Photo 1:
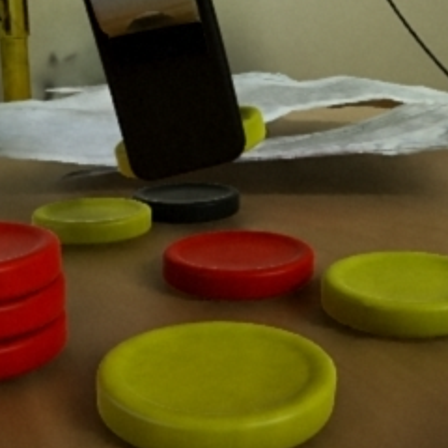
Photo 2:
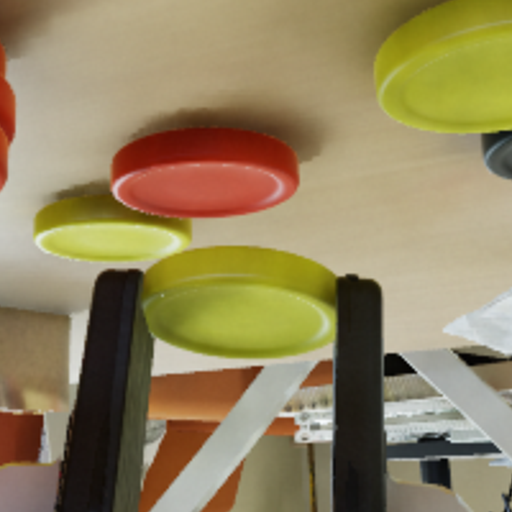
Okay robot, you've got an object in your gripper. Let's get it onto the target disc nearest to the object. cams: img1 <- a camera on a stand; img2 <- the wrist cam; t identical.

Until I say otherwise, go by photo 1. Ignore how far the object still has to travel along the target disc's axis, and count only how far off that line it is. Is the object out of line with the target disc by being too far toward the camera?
No
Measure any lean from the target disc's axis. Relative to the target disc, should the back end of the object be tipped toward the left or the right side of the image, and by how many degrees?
Toward the right side, 12 degrees
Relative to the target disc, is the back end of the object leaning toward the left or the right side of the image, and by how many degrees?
Toward the left side, 12 degrees
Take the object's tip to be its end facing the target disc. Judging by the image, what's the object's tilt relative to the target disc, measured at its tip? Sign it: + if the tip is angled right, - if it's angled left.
12°
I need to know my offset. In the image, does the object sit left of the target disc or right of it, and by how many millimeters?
Left of it, 9.1 mm
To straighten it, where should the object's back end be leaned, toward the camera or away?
It should be leaned away from the camera.
